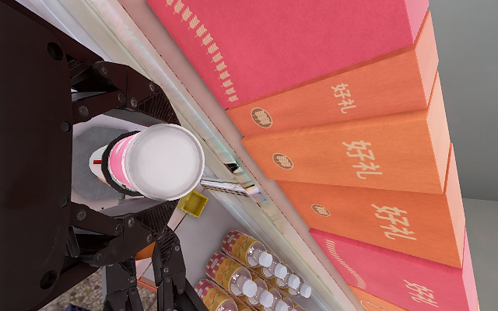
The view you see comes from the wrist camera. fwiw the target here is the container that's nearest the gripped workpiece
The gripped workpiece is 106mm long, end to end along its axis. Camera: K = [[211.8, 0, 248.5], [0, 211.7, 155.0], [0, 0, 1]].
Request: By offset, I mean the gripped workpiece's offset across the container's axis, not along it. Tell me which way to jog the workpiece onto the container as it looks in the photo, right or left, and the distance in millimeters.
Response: Right, 2.7 millimeters

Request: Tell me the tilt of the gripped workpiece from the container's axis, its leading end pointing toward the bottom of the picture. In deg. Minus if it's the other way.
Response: 0

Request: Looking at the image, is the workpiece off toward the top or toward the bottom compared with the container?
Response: It's off toward the top of the image.

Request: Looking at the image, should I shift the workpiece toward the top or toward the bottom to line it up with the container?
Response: Shift it toward the bottom of the image.

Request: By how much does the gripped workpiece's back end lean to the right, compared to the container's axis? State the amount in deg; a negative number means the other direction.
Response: -1

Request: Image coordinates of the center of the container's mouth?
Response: [141, 163]

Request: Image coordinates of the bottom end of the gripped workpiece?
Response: [138, 161]

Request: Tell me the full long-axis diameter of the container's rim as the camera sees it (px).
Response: 60 px

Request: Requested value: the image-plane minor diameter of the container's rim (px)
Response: 55 px

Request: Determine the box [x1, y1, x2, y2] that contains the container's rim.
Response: [108, 136, 168, 190]

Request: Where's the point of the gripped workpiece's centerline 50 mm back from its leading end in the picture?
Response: [150, 161]

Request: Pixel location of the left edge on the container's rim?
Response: [108, 163]

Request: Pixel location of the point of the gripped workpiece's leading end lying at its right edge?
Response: [165, 161]

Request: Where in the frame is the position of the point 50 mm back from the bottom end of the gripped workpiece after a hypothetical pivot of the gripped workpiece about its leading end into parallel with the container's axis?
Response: [151, 161]

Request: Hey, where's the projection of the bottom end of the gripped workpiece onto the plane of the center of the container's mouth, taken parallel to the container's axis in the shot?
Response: [138, 161]
